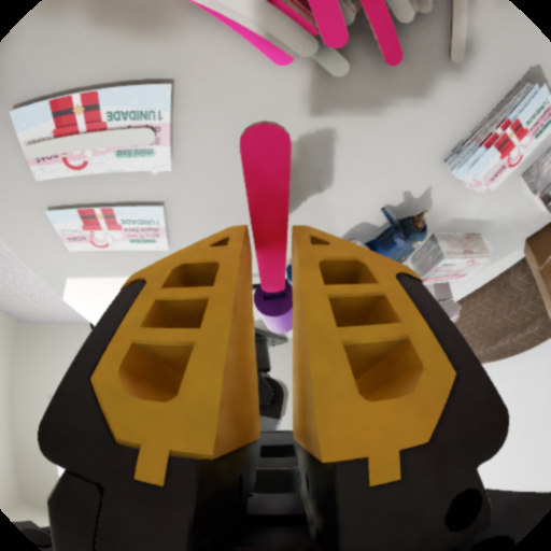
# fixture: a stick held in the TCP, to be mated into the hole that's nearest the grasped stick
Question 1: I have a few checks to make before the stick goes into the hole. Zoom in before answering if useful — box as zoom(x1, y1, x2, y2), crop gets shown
zoom(230, 230, 340, 340)
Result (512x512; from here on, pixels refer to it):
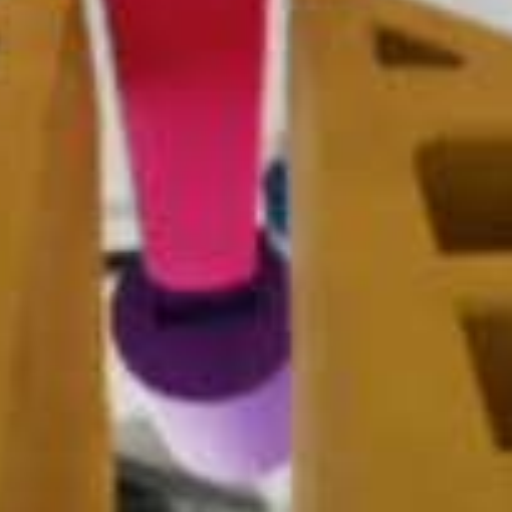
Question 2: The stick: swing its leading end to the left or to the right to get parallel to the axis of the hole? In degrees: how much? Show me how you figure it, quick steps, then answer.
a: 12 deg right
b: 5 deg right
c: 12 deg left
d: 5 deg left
Leading end at (201, 285)
30 mm back along its center line: (192, 133)
If it were straight, that would be at (155, 131)
The difference has a component of 35.4 px to the right
At about 13.56 px/mm, that's 35.4 / 13.56 = 2.6 mm
Its tail end leans asin(2.6 / 30) = 5° that way, so its leading end points to the left
=> b
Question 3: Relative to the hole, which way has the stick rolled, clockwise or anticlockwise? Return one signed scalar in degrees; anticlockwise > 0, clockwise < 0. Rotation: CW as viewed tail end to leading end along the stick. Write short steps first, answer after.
Across its leading end, its midline runs from (164, 286) to (238, 283)
Matched to the hole, that would run from (164, 290) to (237, 280)
So it's rolled about 6° clockwise
=> -6
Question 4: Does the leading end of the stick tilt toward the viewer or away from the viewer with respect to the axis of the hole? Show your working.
If it were straight, the stick would be seen about 23° from end-on
It's seen about 22° from end-on
Its tail end leans 23 - 22 = 1° toward the viewer, so its leading end points away from the viewer
=> Away
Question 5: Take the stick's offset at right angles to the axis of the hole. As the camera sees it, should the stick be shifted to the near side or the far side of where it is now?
the far side
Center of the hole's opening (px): (204, 309)
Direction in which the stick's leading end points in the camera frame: [0.01, 0.43, 0.90]
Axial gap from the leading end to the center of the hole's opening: 10.9 mm
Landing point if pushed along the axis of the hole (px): (213, 323)
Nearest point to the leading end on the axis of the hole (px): (192, 269)
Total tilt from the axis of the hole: 5 deg
